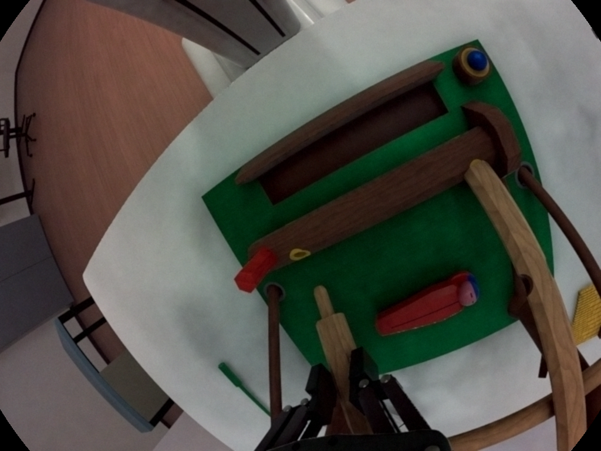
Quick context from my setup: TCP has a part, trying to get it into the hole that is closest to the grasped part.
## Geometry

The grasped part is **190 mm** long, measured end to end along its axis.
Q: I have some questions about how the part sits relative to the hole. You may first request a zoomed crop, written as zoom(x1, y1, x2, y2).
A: zoom(250, 210, 370, 330)
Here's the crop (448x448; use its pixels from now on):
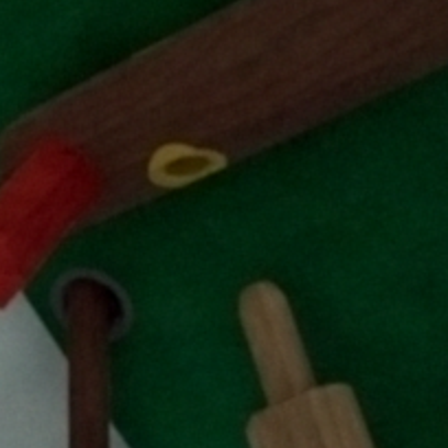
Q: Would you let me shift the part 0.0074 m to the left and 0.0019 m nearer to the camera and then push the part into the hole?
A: No. Swing the part's tail end 5 degrees to the left and 9 degrees further from the camera, pivoting on its leading end. Then make that move, and guide it straight in.
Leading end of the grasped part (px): (257, 290)
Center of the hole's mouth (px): (187, 168)
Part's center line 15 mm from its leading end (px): (284, 369)
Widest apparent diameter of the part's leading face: 42 px
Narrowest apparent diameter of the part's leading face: 18 px
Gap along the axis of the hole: 0.0241 m
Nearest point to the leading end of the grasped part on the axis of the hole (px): (212, 296)
